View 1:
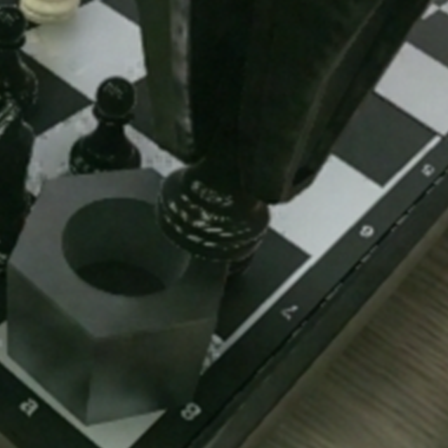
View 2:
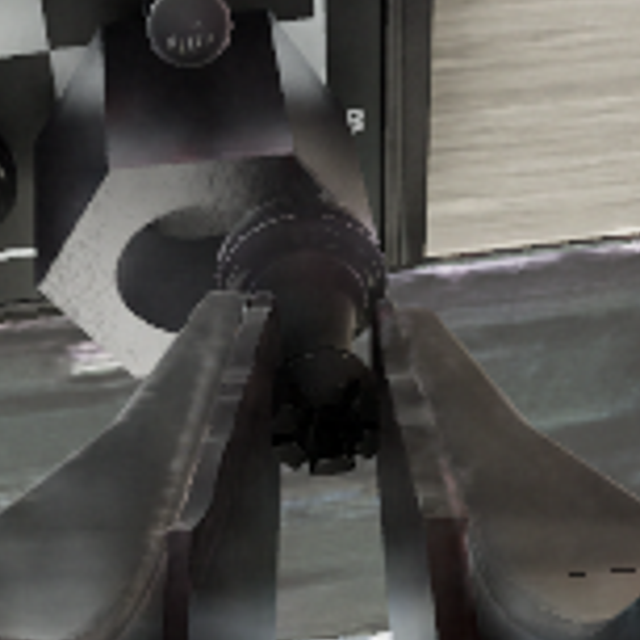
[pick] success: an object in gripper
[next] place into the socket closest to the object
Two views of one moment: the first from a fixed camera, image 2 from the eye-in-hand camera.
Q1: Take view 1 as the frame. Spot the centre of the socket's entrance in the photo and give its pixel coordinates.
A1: [126, 244]

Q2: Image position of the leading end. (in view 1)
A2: [207, 225]

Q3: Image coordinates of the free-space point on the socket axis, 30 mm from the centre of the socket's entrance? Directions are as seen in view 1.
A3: [155, 97]

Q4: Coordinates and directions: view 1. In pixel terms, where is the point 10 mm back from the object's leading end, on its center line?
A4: [226, 174]

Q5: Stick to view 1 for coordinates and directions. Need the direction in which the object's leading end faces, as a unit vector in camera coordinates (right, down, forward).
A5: [-0.40, 0.75, 0.53]

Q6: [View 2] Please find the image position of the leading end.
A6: [298, 262]

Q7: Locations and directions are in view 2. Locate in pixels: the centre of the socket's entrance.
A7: [208, 272]

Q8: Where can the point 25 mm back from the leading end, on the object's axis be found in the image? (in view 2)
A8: [326, 416]

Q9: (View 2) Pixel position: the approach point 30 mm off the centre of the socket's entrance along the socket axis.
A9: [235, 490]

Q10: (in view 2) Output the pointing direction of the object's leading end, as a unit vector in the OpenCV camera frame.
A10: [-0.15, -0.58, 0.80]

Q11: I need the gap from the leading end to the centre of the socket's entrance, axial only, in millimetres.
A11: 6.9 mm

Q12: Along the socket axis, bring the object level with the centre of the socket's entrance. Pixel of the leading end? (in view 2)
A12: [290, 216]

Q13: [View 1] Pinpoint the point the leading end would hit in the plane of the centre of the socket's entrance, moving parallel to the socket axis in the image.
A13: [199, 255]

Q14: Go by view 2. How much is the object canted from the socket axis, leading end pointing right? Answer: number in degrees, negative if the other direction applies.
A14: 0

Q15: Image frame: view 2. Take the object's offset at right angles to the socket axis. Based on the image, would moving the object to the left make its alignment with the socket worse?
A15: No

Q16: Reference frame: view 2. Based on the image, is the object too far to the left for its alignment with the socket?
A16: No

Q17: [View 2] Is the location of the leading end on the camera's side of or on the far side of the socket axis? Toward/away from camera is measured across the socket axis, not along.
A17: Camera's side

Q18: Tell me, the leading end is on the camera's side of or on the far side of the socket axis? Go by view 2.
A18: Camera's side

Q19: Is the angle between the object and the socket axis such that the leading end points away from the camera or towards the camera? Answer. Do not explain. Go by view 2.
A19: Away

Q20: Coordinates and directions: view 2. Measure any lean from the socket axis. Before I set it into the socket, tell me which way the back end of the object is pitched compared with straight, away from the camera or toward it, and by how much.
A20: Toward the camera by 11°

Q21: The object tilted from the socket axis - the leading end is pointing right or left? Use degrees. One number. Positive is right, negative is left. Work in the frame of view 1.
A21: -5

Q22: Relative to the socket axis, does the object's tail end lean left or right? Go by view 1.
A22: Right
